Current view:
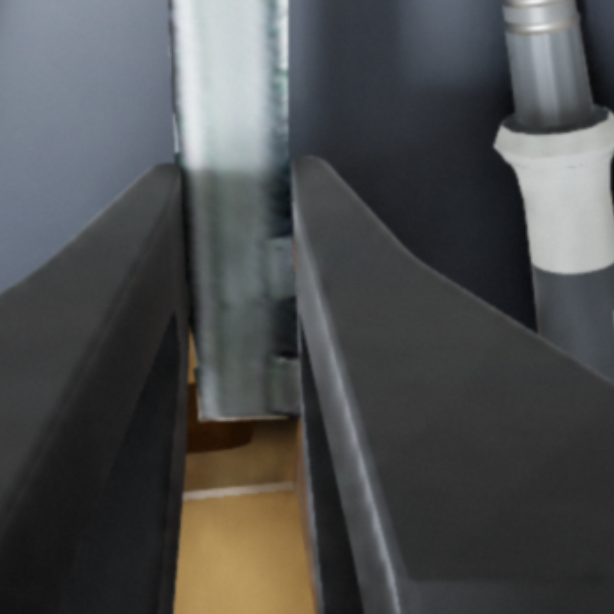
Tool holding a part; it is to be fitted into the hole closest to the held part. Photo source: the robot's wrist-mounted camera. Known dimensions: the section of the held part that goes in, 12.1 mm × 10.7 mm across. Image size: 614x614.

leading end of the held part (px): [248, 390]
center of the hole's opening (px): [195, 415]
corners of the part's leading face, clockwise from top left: [199, 360], [297, 355], [303, 423], [196, 428]
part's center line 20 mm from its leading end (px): [241, 203]
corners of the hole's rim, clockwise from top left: [146, 387], [262, 375], [250, 447], [122, 461]
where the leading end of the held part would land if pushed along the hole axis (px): [251, 407]
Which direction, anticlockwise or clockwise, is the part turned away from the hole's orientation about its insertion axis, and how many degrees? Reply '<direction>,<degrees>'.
anticlockwise,6
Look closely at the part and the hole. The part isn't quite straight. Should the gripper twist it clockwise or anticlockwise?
clockwise
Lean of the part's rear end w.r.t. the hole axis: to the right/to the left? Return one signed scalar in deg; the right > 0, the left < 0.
6
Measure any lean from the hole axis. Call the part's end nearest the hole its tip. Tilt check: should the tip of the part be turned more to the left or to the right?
right
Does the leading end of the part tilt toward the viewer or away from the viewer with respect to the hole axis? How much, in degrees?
5° away
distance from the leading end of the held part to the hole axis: 5.7 mm
